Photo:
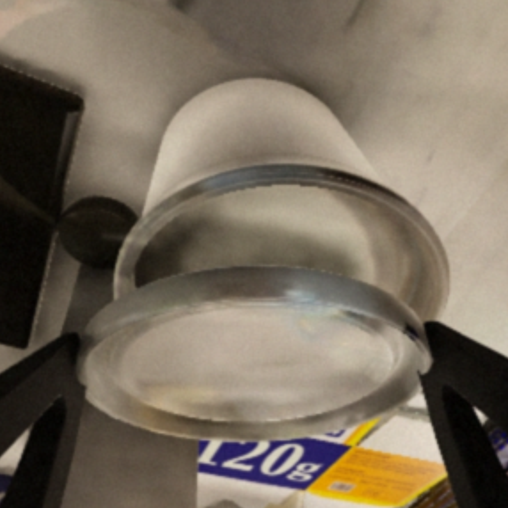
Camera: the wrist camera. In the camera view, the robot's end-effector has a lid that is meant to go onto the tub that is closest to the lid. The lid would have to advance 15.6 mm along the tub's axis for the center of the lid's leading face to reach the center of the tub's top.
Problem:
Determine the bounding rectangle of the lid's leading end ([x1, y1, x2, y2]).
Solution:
[81, 262, 424, 417]
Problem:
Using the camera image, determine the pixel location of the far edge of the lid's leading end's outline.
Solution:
(256, 417)
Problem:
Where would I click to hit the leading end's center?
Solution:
(252, 360)
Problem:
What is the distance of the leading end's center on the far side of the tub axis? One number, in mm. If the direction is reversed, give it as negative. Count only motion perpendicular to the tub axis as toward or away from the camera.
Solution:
+1.0
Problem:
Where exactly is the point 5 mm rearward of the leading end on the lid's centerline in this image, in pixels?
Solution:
(253, 379)
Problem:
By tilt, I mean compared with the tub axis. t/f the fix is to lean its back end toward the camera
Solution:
true
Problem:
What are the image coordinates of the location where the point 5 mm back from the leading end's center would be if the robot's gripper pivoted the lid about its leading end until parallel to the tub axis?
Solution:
(252, 377)
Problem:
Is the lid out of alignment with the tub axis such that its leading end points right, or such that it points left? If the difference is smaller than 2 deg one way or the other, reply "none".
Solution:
none
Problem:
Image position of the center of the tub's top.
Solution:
(279, 311)
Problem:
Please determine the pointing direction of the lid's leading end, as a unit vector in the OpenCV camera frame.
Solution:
[-0.02, -0.79, 0.62]
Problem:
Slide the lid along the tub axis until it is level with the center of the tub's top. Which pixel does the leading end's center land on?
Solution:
(252, 314)
